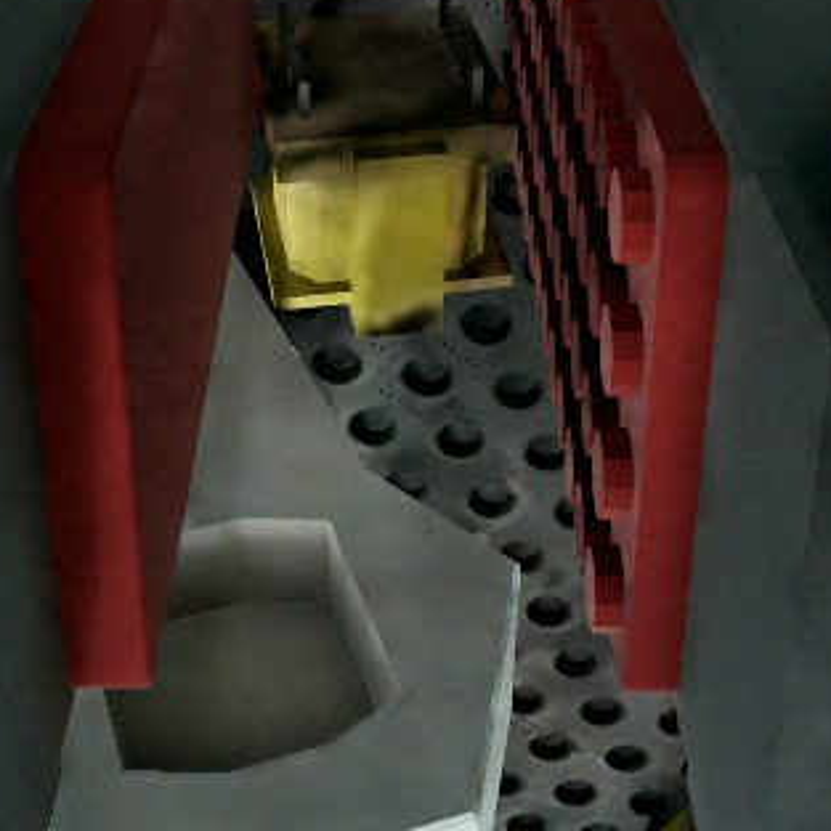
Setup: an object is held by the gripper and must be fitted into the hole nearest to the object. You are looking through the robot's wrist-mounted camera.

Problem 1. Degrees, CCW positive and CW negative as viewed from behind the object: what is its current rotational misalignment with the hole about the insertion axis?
-9°
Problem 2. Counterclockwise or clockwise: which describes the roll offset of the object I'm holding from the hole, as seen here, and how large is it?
Clockwise, 9°.
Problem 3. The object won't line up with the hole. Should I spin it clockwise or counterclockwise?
Spin it 9° counterclockwise.
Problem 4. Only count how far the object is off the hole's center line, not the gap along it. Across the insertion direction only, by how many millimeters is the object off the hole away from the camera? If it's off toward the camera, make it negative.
+4.1 mm
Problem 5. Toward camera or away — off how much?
4.1 mm away from the camera.
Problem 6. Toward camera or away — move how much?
4.1 mm toward the camera.
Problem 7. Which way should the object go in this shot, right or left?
It should go left.
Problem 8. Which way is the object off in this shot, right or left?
It's off to the right.
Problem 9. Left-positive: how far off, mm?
-11.2 mm
